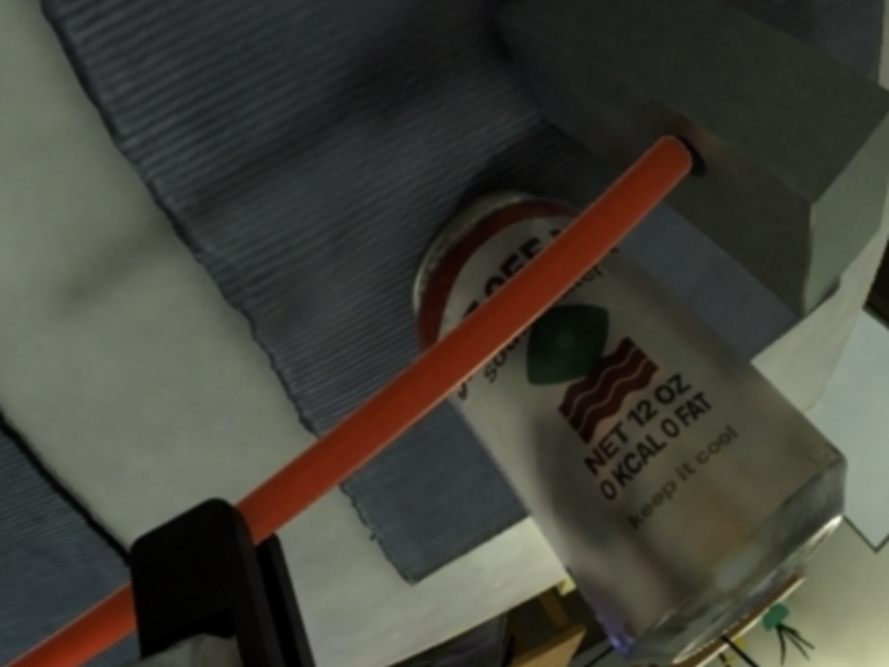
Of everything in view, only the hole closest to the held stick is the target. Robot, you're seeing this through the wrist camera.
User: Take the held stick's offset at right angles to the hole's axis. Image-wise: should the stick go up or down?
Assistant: Down
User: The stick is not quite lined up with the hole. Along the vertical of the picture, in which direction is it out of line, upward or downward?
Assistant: Upward
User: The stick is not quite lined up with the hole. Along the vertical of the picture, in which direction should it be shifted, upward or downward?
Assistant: Downward
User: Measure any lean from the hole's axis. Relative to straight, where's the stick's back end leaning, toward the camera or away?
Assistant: It's leaning toward the camera.
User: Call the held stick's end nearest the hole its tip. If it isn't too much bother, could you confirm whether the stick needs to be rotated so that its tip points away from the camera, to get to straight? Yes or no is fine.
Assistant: No
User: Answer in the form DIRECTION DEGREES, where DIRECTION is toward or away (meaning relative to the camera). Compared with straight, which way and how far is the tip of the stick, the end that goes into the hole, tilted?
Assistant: away 10
